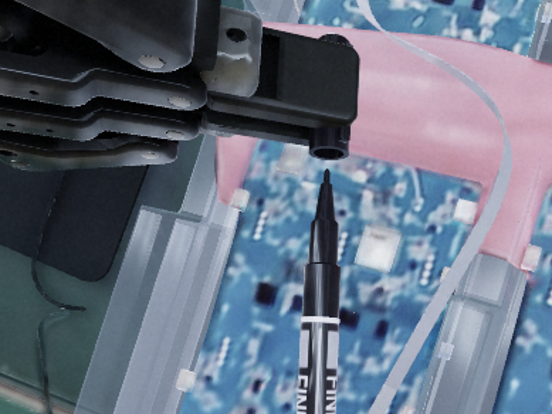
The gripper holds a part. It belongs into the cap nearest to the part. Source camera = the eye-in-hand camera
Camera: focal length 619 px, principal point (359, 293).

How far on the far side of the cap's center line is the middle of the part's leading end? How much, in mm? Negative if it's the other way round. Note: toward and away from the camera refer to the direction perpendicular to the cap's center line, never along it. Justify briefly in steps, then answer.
Leading end at (327, 168), cap at (328, 153)
Gap along the axis ≈ 5.0 mm
Pushed straight in, it lands at (328, 150)
Its miss has a component of 2.3 px nearer to the camera
Scale that way ≈ 1.3 px/mm
Offset = 2.3 / 1.3 = 1.8 mm
So: -1.8
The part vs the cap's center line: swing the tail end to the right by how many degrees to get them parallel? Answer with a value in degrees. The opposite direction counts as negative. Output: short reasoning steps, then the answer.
Leading end at (327, 168)
50 mm back along its center line: (318, 357)
If it were straight, that would be at (315, 357)
The difference has a component of 2.5 px to the right
At about 3.91 px/mm, that's 2.5 / 3.91 = 0.6 mm
Its tail end leans asin(0.6 / 50) = 1° that way, so its leading end points to the left
So: -1
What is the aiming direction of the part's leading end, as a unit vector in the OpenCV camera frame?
[0.04, -0.99, 0.12]
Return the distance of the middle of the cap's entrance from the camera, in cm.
17.2 cm
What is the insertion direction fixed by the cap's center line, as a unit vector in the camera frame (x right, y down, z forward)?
[0.05, -0.99, 0.13]
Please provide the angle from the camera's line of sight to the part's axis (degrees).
72°
